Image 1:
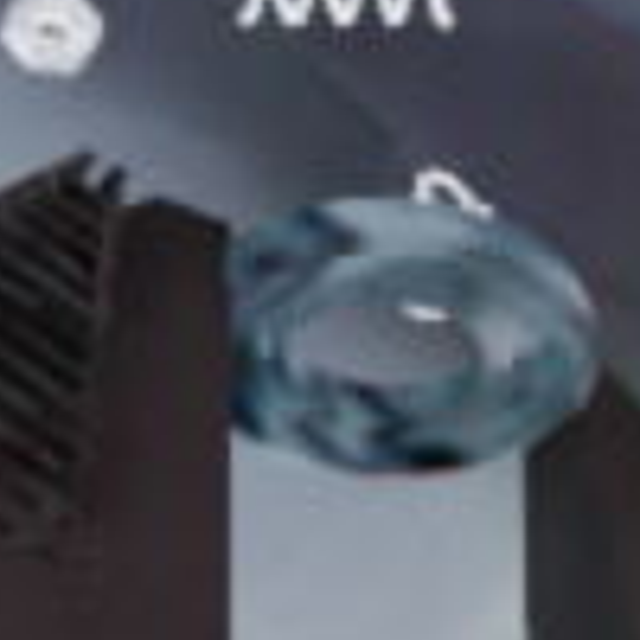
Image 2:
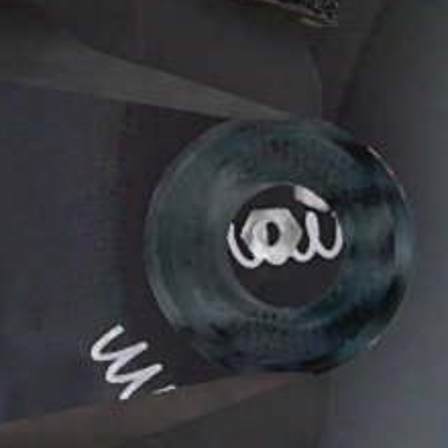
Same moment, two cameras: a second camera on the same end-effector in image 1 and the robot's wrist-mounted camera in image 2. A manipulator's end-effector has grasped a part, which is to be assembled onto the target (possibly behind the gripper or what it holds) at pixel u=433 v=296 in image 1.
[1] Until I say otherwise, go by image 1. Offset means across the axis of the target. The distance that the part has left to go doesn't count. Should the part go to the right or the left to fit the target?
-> It should go to the right.
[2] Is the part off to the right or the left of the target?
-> It's off to the left.
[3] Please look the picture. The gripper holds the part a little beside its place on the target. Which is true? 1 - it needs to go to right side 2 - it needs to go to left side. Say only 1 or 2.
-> 1
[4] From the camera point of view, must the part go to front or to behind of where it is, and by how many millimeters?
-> To front, 3.2 mm
